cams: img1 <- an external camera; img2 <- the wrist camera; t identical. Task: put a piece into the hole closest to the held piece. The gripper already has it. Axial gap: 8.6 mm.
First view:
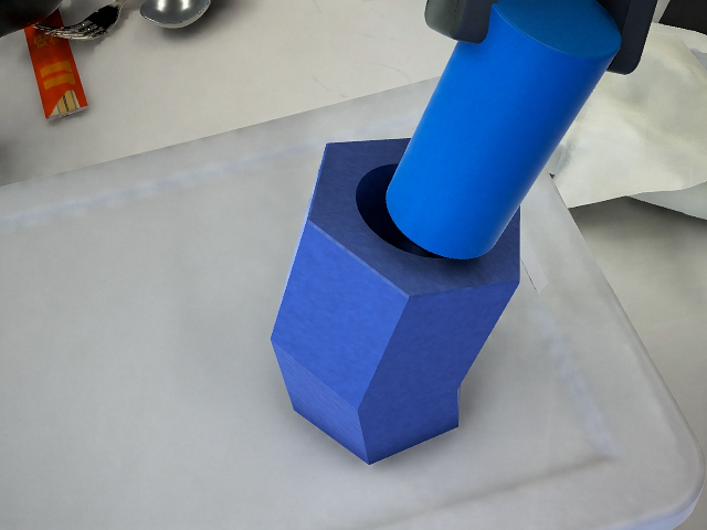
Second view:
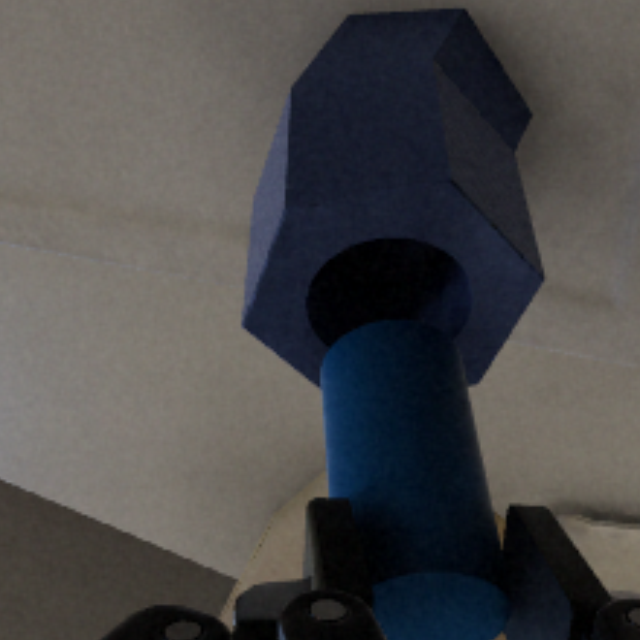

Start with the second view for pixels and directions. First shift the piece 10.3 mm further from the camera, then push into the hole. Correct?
Not yet. That move goes the wrong way. Tilt the piece's back end 3 degrees to the left, pivoting on its leading end. Move the piece 10.3 mm nearer to the camera. Then guide it straight in.
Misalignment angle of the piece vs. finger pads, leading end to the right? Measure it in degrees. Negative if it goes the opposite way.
-1
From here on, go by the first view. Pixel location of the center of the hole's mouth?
(420, 208)
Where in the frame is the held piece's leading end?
(442, 214)
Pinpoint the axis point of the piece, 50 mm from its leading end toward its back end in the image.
(534, 47)
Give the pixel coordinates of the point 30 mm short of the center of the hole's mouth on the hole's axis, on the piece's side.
(459, 117)
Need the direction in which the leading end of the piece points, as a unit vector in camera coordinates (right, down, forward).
[-0.31, 0.64, 0.70]
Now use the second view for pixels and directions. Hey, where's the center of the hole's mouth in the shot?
(388, 305)
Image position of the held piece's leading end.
(390, 369)
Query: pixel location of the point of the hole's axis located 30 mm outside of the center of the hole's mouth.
(396, 409)
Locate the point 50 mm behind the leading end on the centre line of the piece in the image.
(418, 574)
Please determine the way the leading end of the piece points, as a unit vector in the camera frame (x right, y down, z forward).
[-0.02, -0.73, 0.68]
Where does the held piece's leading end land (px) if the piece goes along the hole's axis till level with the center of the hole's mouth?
(388, 342)
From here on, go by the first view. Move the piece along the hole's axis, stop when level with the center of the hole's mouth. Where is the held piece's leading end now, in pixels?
(431, 238)
